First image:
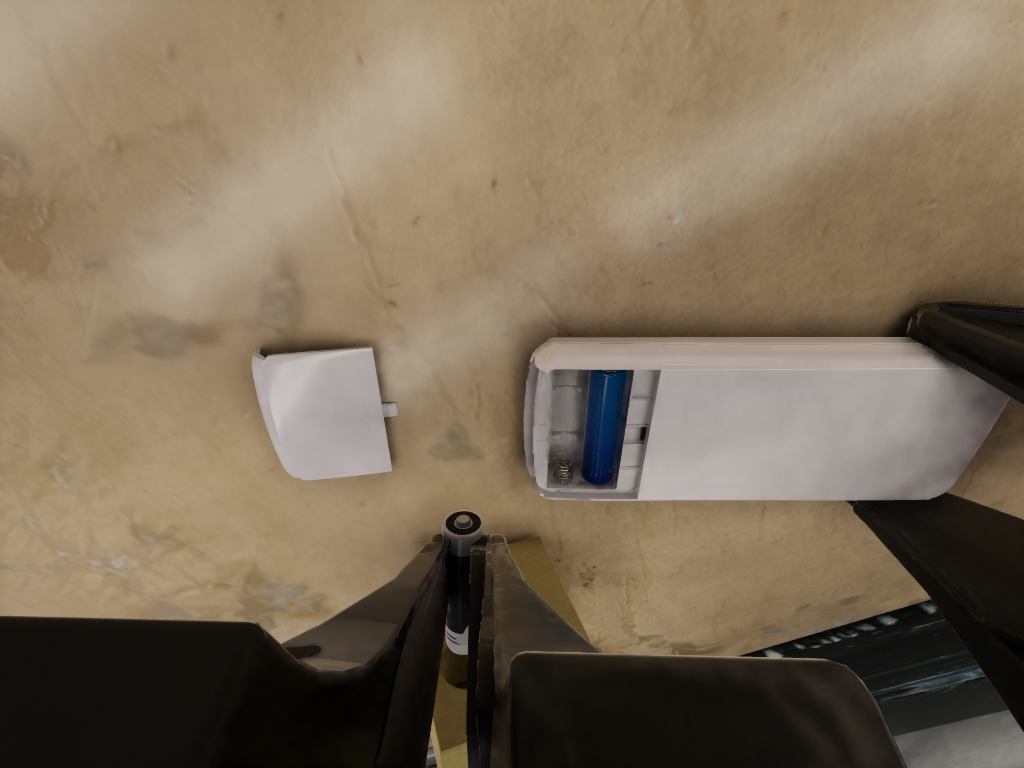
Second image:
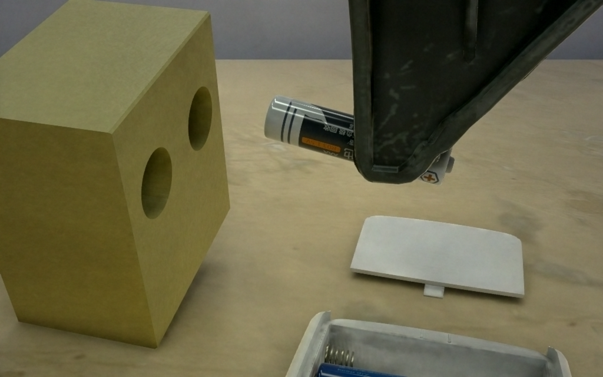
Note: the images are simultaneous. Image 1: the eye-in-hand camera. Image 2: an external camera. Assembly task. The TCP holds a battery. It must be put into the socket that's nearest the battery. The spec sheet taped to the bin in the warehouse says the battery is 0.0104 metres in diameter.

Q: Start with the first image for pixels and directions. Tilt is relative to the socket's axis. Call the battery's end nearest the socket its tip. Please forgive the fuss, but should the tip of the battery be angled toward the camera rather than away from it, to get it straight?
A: No
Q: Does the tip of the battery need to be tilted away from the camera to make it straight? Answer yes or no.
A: yes
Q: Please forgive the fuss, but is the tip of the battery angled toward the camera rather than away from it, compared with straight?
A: Yes
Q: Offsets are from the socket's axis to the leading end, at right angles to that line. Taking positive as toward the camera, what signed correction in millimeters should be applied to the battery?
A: -3 mm
